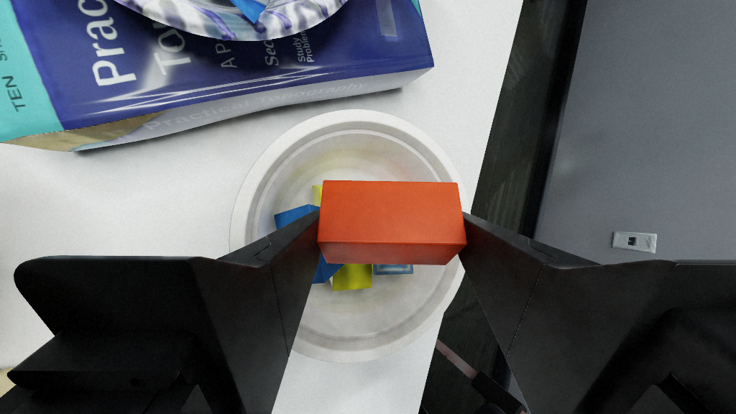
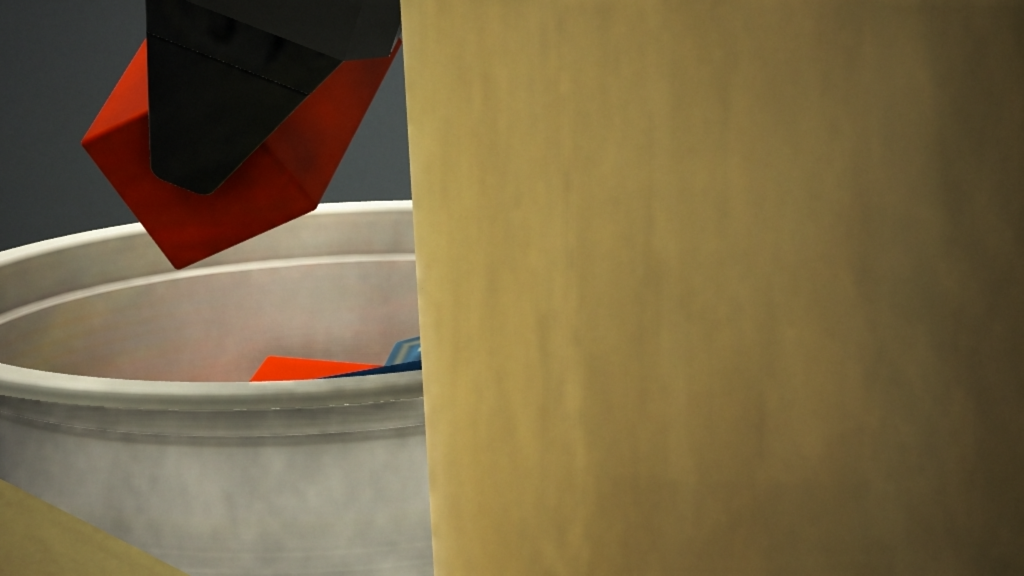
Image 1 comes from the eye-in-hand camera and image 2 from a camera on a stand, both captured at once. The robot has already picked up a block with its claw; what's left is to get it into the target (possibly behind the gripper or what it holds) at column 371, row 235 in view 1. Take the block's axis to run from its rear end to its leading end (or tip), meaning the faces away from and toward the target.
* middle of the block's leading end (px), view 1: (385, 235)
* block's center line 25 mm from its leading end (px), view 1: (390, 217)
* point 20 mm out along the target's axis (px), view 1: (384, 240)
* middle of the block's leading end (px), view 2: (293, 154)
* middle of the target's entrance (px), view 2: (321, 287)
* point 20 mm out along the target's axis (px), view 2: (314, 175)
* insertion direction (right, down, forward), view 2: [0.05, 0.98, 0.21]
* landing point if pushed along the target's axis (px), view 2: (301, 288)
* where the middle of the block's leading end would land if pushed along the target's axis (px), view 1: (370, 230)

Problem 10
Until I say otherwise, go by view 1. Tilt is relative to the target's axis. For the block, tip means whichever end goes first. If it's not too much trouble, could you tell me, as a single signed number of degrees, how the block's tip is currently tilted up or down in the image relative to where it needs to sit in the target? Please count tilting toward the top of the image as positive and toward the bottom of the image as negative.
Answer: -17.3°

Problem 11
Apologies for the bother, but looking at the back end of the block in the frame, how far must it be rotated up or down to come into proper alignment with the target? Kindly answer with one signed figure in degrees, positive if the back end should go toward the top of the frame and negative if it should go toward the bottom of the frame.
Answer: -17.3°

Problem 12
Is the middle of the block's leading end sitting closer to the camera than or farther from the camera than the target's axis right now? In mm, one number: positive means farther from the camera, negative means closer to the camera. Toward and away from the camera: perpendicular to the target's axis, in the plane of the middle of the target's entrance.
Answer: -2

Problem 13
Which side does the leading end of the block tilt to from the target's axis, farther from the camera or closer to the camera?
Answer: farther

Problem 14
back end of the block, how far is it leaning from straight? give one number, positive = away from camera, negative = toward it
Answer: -25.6°

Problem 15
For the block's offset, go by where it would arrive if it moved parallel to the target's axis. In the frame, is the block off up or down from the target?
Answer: up

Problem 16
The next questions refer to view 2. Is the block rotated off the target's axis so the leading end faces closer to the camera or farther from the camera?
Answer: farther

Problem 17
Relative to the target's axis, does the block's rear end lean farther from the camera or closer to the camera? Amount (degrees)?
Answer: closer, 10.3°
